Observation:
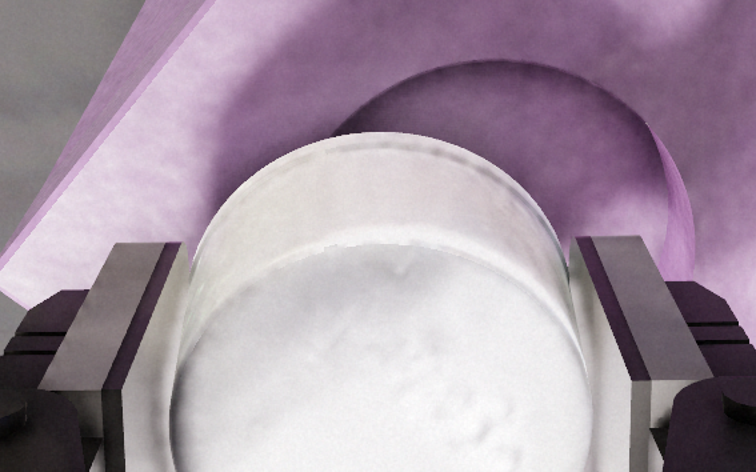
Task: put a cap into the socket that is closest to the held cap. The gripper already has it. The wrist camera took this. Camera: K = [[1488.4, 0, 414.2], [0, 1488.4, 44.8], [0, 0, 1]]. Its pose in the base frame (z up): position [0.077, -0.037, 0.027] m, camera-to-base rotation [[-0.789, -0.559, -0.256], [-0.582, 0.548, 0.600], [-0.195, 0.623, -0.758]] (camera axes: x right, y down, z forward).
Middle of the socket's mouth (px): (490, 260)
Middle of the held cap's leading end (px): (379, 310)
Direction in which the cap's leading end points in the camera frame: [-0.04, -0.31, 0.95]
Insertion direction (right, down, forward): [-0.05, -0.22, 0.97]
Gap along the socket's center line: 6 mm
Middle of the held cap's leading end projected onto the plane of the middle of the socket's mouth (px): (378, 288)
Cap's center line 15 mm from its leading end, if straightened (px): (383, 371)

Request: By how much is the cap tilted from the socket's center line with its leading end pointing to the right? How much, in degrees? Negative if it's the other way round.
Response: 1

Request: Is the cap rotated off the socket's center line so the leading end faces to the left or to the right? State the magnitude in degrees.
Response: 1 deg right

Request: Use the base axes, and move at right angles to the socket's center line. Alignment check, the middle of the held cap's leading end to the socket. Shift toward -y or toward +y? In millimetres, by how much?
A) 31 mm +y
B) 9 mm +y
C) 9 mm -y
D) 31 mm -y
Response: C

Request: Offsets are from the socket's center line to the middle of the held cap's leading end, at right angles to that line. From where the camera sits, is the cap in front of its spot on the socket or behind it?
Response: behind

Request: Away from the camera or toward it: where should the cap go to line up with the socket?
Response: Toward it

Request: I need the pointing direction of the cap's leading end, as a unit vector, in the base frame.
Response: [-0.04, 0.42, -0.91]

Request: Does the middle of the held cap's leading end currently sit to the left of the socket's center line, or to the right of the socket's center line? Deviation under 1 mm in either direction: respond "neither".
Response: Left

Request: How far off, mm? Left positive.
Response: 13 mm

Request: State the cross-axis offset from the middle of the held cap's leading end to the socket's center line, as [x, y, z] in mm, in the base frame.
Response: [-8.0, -9.0, -4.3]

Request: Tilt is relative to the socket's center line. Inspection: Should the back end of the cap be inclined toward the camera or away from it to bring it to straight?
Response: The back end should be inclined 5° toward the camera.

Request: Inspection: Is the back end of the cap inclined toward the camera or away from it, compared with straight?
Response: The back end is inclined 5° away from the camera.
